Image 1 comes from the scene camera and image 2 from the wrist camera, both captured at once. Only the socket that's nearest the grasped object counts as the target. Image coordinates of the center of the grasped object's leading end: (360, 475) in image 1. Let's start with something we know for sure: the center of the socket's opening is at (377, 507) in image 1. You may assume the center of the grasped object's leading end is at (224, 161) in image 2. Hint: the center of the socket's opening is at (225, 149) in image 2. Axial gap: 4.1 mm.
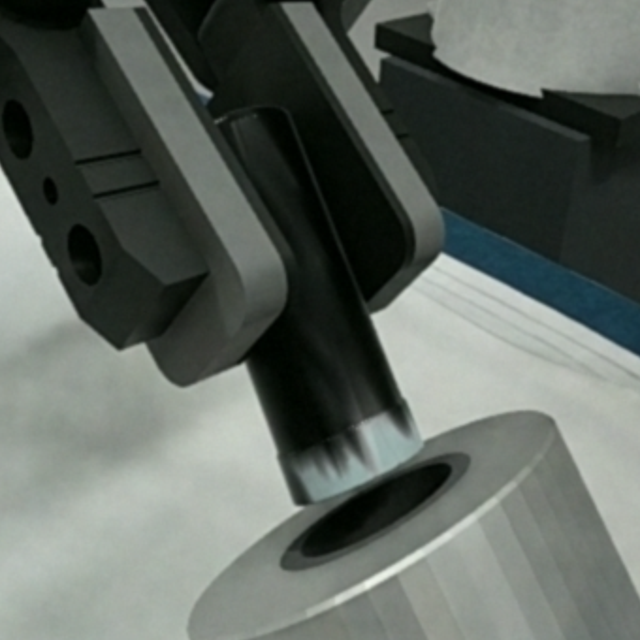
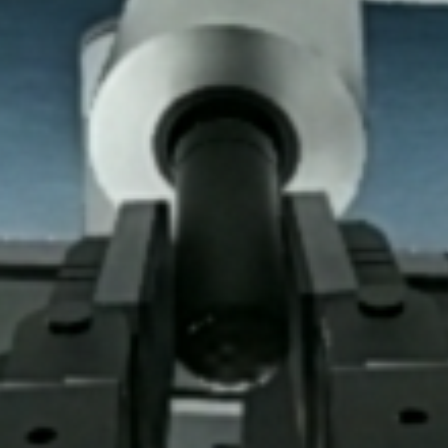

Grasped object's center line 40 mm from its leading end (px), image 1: (240, 160)
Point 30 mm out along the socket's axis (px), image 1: (265, 274)
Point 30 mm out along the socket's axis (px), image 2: (208, 266)
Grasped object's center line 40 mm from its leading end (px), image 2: (231, 329)
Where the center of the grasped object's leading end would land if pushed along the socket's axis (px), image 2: (226, 147)
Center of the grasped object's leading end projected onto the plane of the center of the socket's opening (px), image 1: (375, 507)
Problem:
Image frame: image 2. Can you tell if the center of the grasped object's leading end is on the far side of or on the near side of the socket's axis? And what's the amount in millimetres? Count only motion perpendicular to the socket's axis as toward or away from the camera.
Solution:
Near side, 1 mm
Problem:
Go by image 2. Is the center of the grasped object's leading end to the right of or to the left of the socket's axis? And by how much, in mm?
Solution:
0 mm
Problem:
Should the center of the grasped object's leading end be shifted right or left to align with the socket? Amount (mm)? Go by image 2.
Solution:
0 mm
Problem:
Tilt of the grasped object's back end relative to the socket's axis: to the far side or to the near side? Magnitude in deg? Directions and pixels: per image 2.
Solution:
Near side, 1.3°
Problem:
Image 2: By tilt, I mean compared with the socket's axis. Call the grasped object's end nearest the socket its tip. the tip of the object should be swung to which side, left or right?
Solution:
right
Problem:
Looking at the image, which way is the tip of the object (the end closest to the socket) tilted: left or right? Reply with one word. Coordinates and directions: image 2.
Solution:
left
